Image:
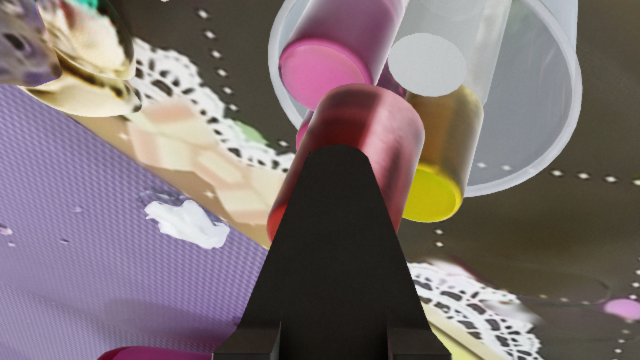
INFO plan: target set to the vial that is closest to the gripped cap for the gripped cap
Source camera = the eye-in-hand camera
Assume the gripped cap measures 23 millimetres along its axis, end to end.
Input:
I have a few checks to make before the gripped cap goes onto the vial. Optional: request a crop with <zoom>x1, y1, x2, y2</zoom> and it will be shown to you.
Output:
<zoom>260, 0, 530, 270</zoom>
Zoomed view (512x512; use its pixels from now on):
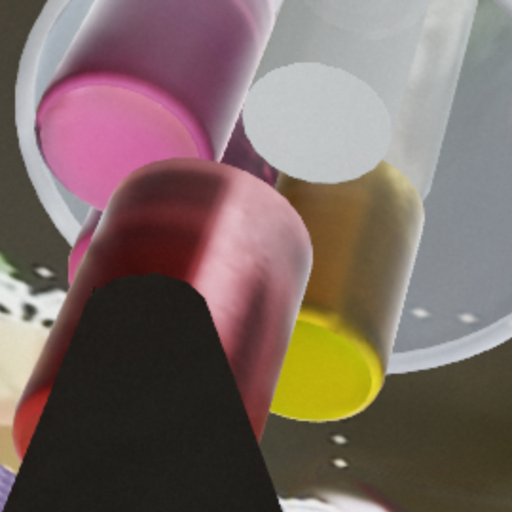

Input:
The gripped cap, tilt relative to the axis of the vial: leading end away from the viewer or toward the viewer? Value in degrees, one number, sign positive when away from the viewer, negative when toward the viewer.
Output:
0

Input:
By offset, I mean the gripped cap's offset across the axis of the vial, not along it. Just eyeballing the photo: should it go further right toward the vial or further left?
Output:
It should go further right.

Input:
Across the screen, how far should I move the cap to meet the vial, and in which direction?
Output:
5.0 mm to the right

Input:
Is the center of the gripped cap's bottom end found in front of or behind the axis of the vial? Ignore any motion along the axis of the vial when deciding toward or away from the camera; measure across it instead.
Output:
behind

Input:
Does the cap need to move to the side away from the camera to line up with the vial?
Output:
No
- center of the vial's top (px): (315, 125)
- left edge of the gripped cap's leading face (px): (107, 204)
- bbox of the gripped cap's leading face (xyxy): [107, 157, 312, 314]
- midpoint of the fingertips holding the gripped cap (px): (149, 363)
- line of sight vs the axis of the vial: 40 degrees
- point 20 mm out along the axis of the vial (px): (258, 295)
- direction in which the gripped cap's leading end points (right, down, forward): [0.30, -0.73, 0.62]
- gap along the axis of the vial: 13.1 mm
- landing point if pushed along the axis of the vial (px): (248, 135)
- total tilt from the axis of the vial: 0 degrees
